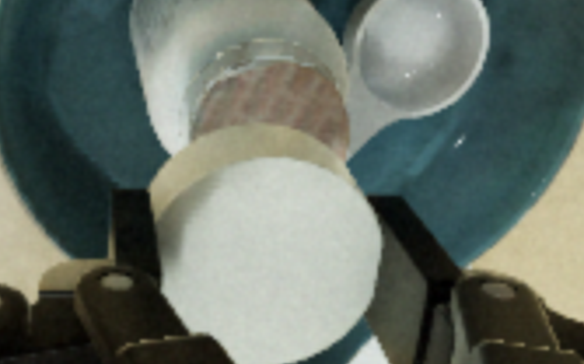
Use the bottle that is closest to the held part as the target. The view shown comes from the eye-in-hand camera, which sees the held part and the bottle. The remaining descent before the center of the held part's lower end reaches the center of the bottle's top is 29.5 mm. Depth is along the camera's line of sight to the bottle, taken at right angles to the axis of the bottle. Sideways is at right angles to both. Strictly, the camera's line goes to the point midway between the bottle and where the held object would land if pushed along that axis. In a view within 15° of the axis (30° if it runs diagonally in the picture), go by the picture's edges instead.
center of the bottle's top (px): [272, 139]
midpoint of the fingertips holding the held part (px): [249, 234]
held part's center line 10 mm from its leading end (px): [257, 251]
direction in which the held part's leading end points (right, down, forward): [-0.02, -0.41, 0.91]
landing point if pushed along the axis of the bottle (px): [224, 159]
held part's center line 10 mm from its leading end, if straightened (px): [260, 256]
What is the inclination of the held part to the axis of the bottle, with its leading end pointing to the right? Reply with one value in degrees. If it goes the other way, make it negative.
0
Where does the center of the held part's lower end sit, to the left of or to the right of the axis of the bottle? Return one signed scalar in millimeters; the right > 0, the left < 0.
-12
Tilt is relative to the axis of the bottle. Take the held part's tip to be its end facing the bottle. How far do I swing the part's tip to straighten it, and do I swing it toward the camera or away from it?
6°, toward the camera
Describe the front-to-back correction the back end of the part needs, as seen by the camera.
Leaning away from the camera
